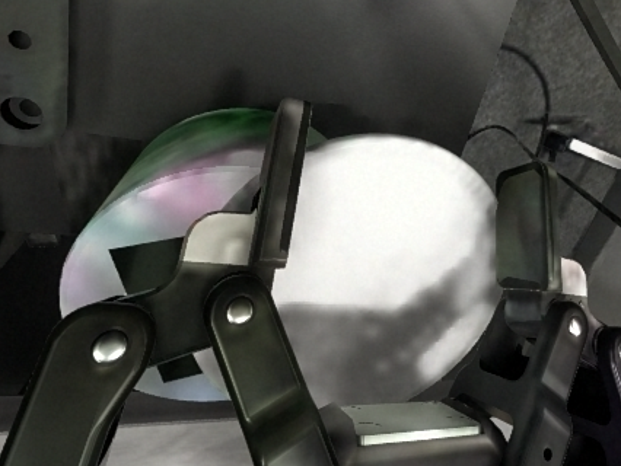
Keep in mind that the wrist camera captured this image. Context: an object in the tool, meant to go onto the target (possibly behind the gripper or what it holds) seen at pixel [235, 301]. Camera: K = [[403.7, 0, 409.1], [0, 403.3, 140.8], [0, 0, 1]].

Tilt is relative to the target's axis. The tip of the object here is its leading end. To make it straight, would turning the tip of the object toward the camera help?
Yes
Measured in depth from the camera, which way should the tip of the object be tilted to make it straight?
Toward the camera
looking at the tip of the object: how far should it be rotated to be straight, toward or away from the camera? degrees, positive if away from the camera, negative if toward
-6°
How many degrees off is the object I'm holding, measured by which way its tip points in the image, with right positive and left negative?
-3°
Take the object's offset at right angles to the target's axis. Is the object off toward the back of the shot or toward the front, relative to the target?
Toward the front
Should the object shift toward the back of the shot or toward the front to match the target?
Toward the back
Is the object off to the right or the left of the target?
It's off to the right.
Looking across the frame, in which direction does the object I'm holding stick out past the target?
To the right.
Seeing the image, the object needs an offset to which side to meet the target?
The left
